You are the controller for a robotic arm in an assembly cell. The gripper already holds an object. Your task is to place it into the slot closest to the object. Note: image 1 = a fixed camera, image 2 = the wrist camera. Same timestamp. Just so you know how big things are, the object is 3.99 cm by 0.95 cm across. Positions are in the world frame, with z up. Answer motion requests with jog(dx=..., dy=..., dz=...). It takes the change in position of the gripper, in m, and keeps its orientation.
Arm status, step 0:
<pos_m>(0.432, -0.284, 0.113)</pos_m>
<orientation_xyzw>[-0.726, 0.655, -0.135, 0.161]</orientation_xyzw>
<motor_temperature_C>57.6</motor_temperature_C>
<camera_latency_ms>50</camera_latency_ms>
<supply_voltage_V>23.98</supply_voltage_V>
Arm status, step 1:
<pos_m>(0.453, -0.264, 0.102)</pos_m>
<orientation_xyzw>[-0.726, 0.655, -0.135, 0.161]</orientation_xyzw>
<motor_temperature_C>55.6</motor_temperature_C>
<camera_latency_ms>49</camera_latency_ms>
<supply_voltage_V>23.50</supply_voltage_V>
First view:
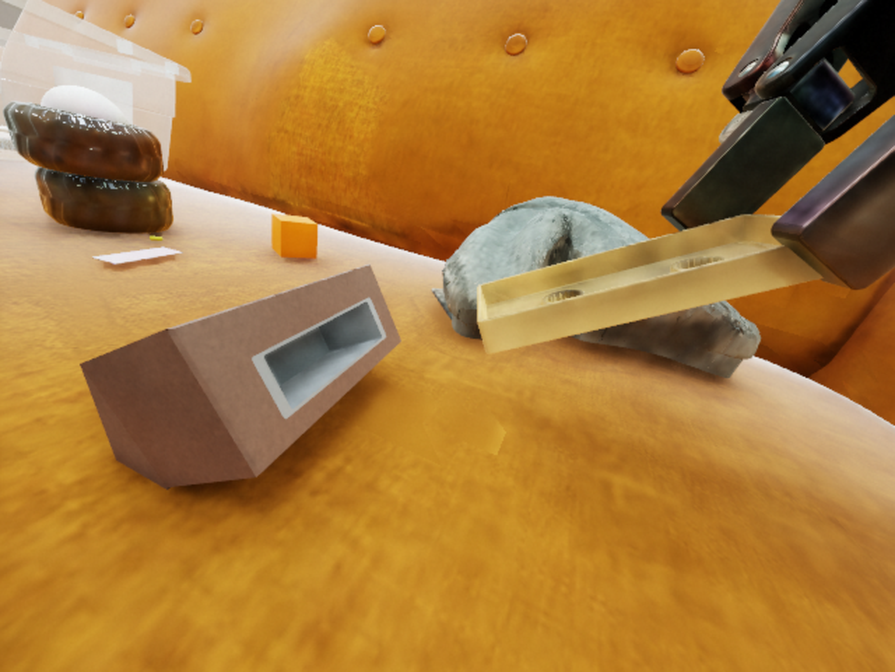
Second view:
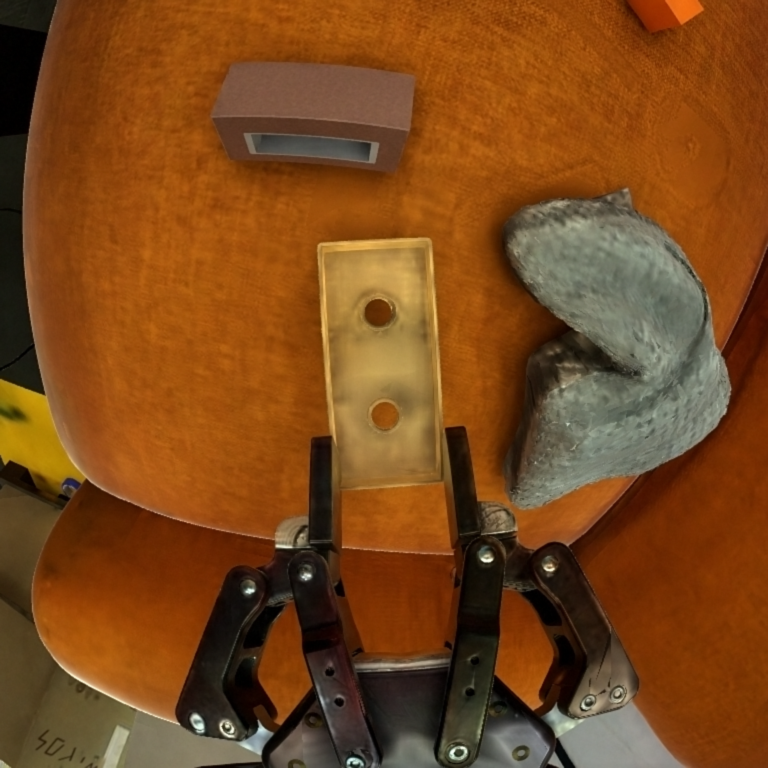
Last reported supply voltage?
23.50 V
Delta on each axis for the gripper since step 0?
(0.021, 0.020, -0.011)
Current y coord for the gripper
-0.264 m
